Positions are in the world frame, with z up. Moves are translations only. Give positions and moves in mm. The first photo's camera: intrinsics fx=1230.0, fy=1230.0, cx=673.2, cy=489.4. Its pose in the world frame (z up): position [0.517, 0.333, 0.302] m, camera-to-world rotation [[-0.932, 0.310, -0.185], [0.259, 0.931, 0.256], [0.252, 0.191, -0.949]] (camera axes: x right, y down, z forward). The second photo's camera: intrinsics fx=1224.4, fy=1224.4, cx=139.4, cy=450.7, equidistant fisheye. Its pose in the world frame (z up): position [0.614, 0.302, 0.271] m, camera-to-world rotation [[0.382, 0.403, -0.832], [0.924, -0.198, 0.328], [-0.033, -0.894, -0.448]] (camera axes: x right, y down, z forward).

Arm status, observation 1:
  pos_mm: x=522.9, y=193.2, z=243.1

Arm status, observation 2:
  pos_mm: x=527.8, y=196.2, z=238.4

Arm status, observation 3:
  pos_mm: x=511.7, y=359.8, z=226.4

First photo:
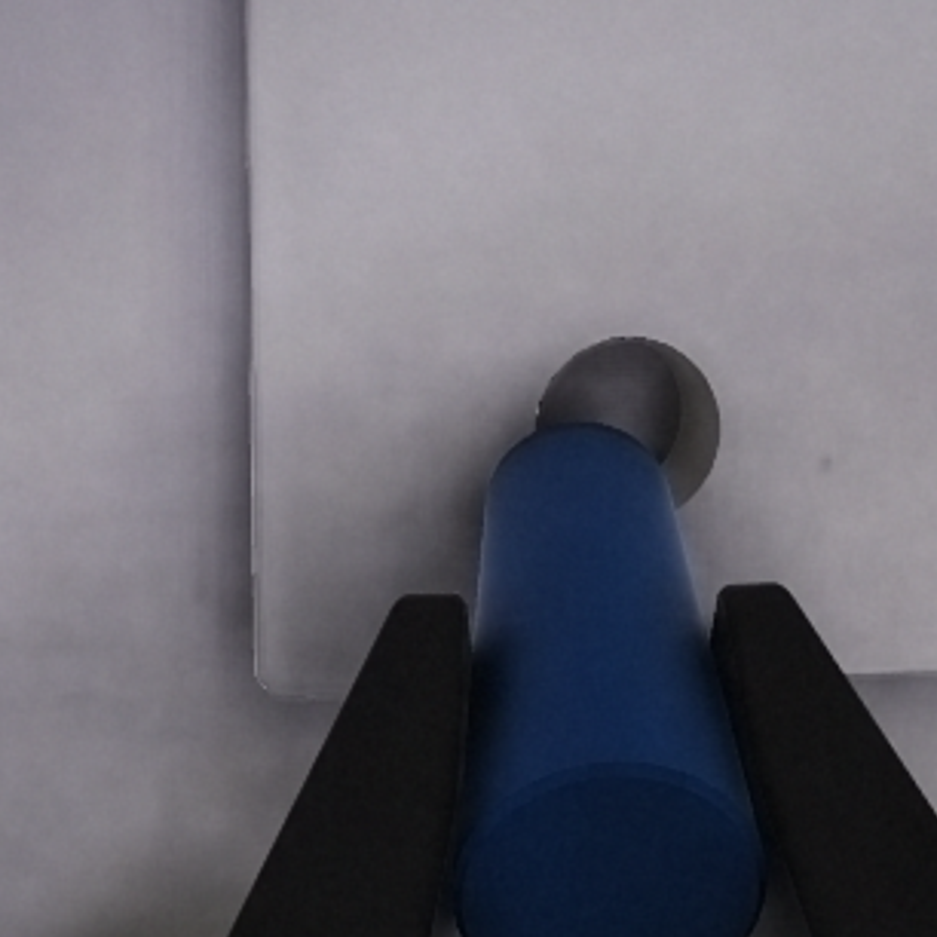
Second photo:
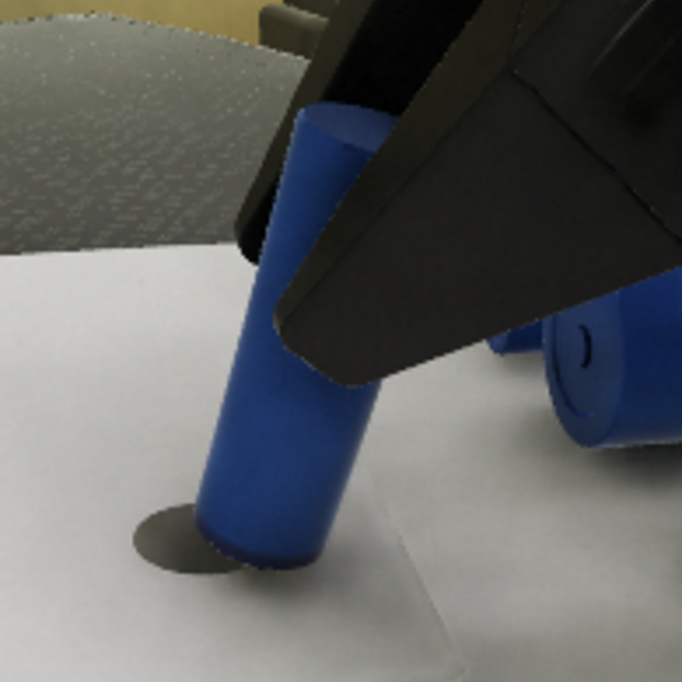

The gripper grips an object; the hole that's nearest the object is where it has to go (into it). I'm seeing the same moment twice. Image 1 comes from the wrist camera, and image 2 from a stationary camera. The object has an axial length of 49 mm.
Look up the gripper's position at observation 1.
x=522.9, y=193.2, z=243.1

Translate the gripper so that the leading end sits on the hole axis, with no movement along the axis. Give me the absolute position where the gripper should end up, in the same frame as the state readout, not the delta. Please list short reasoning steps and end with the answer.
Now at x=511.7, y=359.8, z=226.4
Move by x=-6.7, y=-4.1, z=0.0
x: 511.7 - 6.7 = 505.0
y: 359.8 - 4.1 = 355.7
z: 226.4 + 0.0 = 226.4
Answer: x=505.0, y=355.7, z=226.4

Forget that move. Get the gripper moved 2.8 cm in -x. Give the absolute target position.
x=483.7, y=359.8, z=226.4
